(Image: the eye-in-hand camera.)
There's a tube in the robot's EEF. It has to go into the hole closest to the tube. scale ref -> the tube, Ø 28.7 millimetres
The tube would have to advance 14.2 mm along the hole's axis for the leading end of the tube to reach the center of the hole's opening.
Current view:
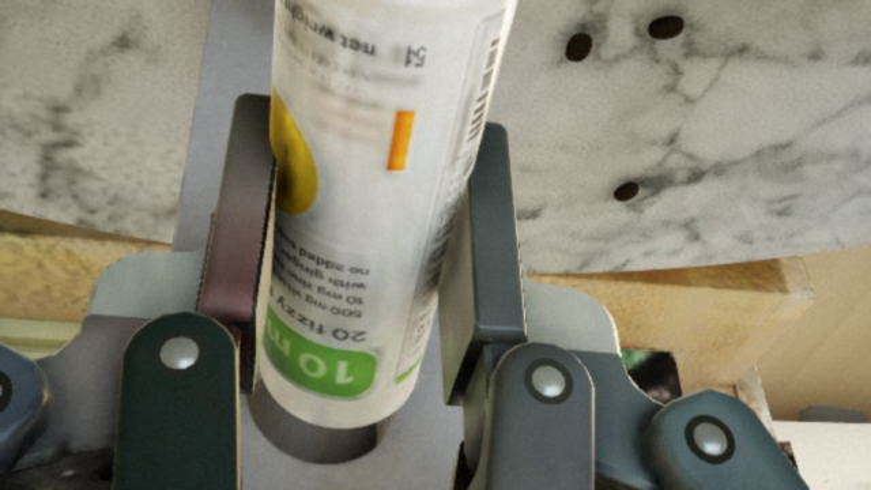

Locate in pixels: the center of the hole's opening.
(323, 391)
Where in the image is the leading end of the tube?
(340, 359)
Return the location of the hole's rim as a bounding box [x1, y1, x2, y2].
[246, 325, 397, 464]
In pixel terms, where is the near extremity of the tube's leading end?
(311, 424)
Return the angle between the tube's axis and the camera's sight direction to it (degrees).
36
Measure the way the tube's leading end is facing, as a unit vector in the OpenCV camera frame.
[-0.17, 0.68, 0.71]
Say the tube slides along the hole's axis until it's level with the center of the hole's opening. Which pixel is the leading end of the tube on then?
(324, 394)
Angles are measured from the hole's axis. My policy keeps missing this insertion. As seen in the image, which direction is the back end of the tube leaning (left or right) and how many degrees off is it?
Left, 8 degrees
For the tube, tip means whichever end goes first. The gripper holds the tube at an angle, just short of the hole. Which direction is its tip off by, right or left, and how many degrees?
Right, 8 degrees
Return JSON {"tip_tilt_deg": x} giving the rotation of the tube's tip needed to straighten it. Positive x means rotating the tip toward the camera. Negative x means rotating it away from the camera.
{"tip_tilt_deg": -4}
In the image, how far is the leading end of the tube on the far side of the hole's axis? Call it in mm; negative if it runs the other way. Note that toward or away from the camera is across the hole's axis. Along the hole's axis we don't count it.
-0.6
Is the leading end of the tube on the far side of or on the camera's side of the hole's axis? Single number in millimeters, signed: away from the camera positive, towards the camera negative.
-0.6
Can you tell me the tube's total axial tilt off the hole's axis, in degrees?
9
